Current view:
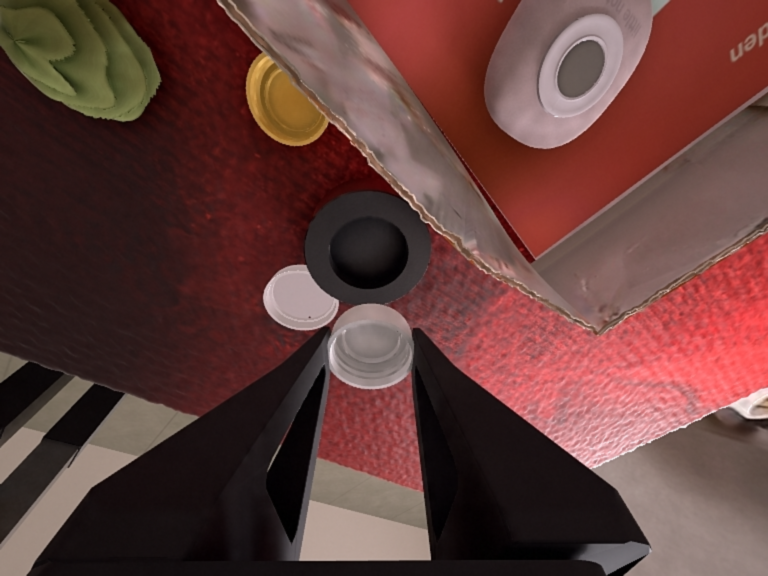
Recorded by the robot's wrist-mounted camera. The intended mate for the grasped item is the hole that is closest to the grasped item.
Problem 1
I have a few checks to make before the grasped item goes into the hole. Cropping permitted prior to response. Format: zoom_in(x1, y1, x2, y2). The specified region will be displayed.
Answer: zoom_in(280, 180, 500, 400)
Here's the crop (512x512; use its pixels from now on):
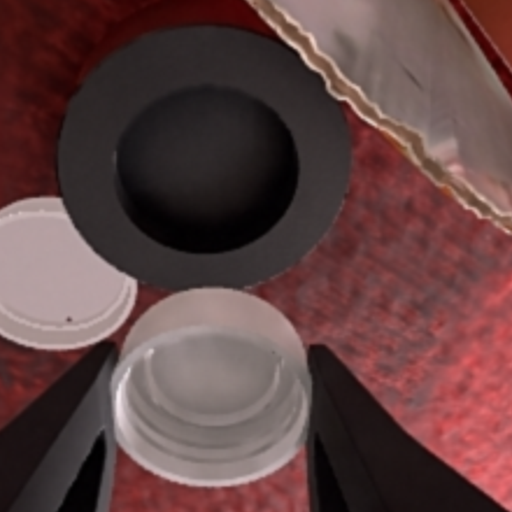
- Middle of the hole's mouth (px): (207,176)
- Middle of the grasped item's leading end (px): (213,361)
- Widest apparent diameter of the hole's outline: 187 px
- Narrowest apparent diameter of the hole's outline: 168 px
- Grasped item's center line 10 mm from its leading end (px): (212,397)
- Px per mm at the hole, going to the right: 4.8
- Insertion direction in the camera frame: [-0.09, -0.54, 0.84]
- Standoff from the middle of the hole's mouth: 31.7 mm
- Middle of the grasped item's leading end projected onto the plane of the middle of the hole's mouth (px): (206,266)
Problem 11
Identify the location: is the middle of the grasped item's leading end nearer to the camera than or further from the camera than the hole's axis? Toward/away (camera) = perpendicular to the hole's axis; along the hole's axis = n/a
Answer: Further
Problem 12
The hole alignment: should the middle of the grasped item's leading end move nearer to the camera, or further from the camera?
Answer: Nearer
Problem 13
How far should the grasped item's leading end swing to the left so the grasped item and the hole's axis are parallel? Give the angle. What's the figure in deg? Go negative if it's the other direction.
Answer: 4
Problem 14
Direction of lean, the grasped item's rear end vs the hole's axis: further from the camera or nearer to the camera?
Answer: Nearer
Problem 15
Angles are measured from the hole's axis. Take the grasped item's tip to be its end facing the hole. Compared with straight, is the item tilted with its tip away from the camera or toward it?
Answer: It's tilted with its tip away from the camera.
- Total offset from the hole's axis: 22.4 mm
